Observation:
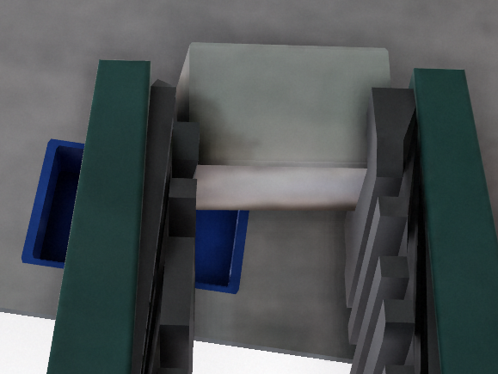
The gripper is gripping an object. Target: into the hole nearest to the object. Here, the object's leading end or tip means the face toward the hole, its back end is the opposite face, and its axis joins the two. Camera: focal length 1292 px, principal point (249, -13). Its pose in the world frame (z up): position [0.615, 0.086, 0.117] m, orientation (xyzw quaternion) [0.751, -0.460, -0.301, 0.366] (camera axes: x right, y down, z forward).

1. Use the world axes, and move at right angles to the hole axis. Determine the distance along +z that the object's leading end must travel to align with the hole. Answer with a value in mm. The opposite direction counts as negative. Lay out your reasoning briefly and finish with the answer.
Move right ≈ -11.9 mm, along [0.32, -0.95, -0.01]
Move farther from the camera ≈ 1.5 mm, along [0.00, 0.01, -1.00]
z: -11.9 × -0.01 + 1.5 × -1.0 = -1.4 mm
=> -1.4
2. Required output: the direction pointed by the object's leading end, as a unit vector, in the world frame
[-0.94, -0.33, -0.05]
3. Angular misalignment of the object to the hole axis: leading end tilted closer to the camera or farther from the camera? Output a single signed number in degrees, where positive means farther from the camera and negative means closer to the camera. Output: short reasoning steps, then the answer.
If it were straight, the object would be seen about 27° from end-on
It's seen about 24° from end-on
Its back end leans 27 - 24 = 3° closer to the camera, so its leading end points farther from the camera
=> 3
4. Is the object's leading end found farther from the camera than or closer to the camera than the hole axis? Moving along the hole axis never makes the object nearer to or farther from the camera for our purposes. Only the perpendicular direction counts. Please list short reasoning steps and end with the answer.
Leading end at (276, 152), hole at (140, 214)
Gap along the axis ≈ 21.1 mm
Pushed straight in, it lands at (254, 243)
Its miss has a component of 14.1 px closer to the camera
Scale that way ≈ 9.22 px/mm
Offset = 14.1 / 9.22 = 1.5 mm
=> Closer
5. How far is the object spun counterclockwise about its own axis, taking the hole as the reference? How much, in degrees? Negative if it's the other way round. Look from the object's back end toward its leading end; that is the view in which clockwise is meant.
8
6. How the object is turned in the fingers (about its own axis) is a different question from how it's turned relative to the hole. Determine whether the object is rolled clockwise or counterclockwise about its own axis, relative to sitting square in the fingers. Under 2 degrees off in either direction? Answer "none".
none
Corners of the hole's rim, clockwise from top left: (57, 145), (244, 172), (229, 287), (31, 257)
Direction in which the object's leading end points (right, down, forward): [-0.07, 0.50, 0.86]
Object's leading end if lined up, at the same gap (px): (144, 119)
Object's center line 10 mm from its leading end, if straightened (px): (288, 98)
